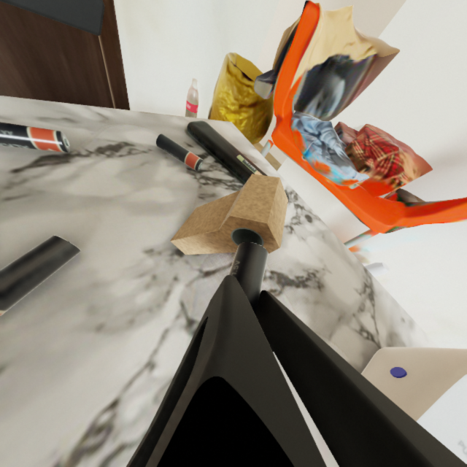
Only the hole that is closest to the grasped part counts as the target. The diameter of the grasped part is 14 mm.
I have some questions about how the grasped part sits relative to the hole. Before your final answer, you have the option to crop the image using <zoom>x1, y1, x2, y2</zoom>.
<zoom>200, 210, 300, 310</zoom>
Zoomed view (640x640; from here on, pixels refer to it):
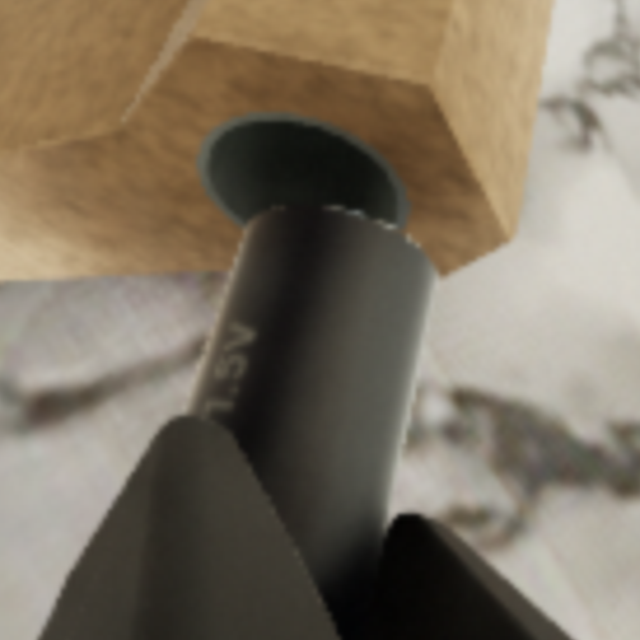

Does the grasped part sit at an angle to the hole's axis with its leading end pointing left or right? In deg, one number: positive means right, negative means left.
-2

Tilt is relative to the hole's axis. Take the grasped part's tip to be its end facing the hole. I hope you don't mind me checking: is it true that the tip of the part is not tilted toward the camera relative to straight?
No

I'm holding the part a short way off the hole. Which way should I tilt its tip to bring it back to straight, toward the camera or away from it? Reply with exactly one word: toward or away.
away

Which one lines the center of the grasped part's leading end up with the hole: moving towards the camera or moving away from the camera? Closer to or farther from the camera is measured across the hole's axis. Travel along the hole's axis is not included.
away
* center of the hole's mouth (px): (300, 190)
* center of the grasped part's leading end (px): (340, 253)
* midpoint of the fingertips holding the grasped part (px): (260, 544)
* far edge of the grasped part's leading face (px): (325, 290)
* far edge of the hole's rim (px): (284, 243)
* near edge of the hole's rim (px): (318, 127)
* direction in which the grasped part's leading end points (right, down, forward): [0.31, -0.81, 0.50]
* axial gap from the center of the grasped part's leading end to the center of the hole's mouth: 5.6 mm
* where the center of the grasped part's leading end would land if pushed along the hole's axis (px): (358, 194)
